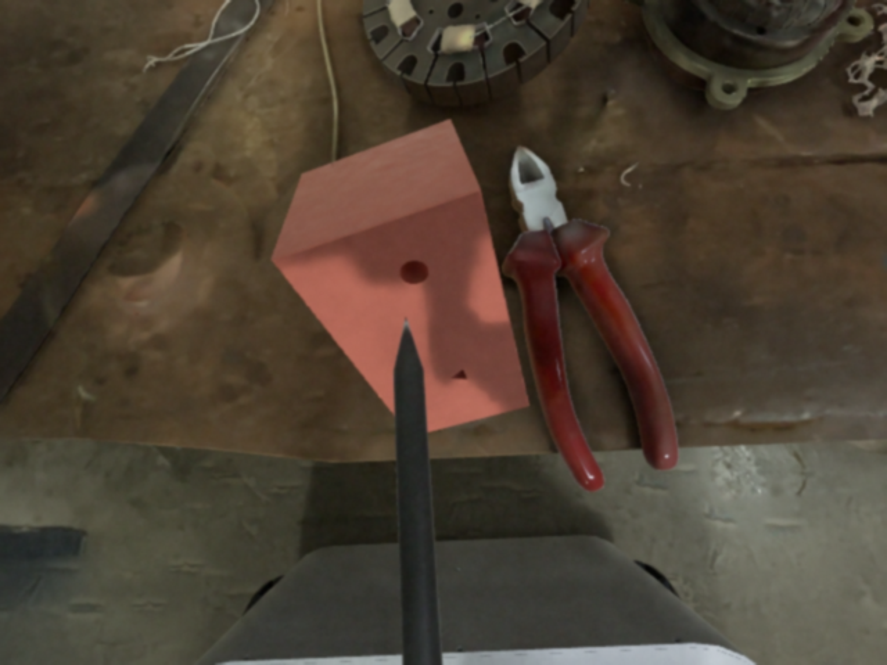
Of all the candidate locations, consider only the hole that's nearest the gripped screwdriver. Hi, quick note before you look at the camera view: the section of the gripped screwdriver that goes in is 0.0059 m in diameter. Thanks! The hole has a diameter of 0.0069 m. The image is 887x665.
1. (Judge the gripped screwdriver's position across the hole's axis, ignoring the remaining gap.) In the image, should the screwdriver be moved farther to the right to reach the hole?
Yes
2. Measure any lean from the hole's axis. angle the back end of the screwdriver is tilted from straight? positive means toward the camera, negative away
-22°
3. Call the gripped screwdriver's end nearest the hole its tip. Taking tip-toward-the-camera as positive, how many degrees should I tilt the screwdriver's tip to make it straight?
-22 degrees
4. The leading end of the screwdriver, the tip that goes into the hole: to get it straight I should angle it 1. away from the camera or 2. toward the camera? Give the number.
1
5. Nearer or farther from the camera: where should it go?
farther
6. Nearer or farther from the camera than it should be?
nearer
